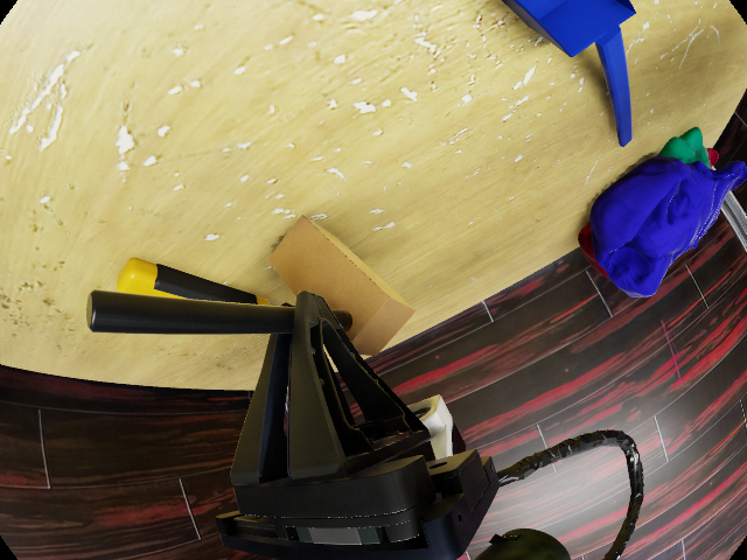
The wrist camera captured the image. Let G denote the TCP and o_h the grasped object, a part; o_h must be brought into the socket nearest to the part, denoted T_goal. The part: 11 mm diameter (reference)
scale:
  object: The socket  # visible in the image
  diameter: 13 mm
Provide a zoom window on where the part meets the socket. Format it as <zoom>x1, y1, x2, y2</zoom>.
<zoom>270, 250, 390, 370</zoom>
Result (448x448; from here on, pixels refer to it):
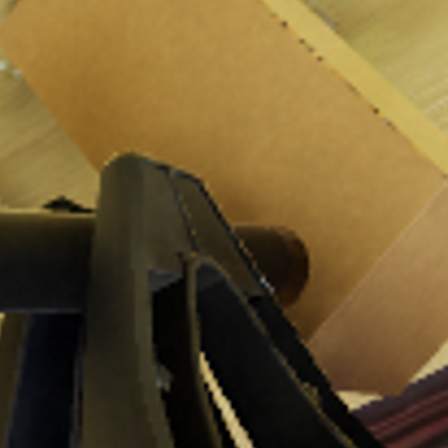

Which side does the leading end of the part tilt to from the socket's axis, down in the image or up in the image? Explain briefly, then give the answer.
Leading end at (262, 263)
30 mm back along its center line: (123, 262)
If it were straight, that would be at (129, 227)
The difference has a component of 35.3 px down in the image
At about 8.48 px/mm, that's 35.3 / 8.48 = 4.2 mm
Its rear end leans asin(4.2 / 30) = 8° that way, so its leading end points up in the image
So: Up

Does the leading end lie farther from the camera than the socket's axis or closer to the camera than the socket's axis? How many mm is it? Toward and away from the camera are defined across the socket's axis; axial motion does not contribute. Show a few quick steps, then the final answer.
Leading end at (262, 263), socket at (270, 269)
Gap along the axis ≈ 3.6 mm
Pushed straight in, it lands at (275, 267)
Its miss has a component of 4.6 px closer to the camera
Scale that way ≈ 5.97 px/mm
Offset = 4.6 / 5.97 = 0.8 mm
So: 0.8 mm closer

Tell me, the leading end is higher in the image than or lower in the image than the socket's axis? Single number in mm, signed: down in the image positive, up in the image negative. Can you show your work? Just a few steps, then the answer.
Leading end at (262, 263), socket at (270, 269)
Gap along the axis ≈ 3.6 mm
Pushed straight in, it lands at (275, 267)
Its miss has a component of 3.5 px up in the image
Scale that way ≈ 7.04 px/mm
Offset = 3.5 / 7.04 = 0.5 mm
So: -0.5
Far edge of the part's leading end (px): (230, 255)
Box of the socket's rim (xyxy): [232, 225, 309, 314]
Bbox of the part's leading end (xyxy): [230, 225, 295, 302]
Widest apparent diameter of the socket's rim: 90 px
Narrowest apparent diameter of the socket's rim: 76 px
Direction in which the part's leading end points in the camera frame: [0.46, 0.11, 0.88]
